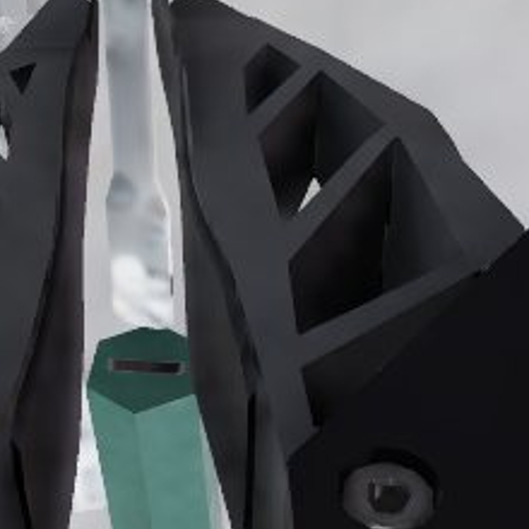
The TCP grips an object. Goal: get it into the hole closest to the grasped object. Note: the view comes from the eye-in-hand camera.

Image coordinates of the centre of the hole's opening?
[145, 366]
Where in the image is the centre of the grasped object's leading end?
[143, 324]
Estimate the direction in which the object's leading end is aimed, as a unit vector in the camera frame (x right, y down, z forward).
[-0.02, 0.70, 0.71]
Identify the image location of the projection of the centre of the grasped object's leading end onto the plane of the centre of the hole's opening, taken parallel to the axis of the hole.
[145, 341]
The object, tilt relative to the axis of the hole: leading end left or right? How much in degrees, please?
Left, 3 degrees
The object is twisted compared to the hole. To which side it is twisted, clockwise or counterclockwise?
Clockwise
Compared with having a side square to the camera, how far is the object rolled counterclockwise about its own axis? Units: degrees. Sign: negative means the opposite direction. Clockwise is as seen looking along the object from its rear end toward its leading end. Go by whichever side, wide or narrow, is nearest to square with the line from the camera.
-22
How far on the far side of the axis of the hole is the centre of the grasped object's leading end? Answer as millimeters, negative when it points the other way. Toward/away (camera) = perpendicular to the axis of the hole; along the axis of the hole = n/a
4
